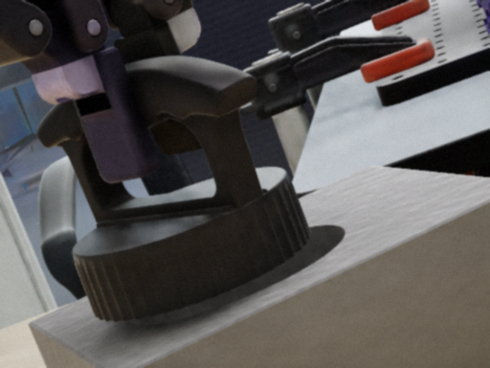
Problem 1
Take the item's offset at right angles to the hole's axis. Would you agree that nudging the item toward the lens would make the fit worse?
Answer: Yes

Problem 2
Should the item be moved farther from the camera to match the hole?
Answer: Yes

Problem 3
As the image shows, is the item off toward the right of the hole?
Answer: No

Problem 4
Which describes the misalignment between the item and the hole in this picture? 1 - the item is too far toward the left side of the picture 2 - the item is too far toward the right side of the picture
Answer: 1

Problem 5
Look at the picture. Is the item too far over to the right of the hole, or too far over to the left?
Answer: left
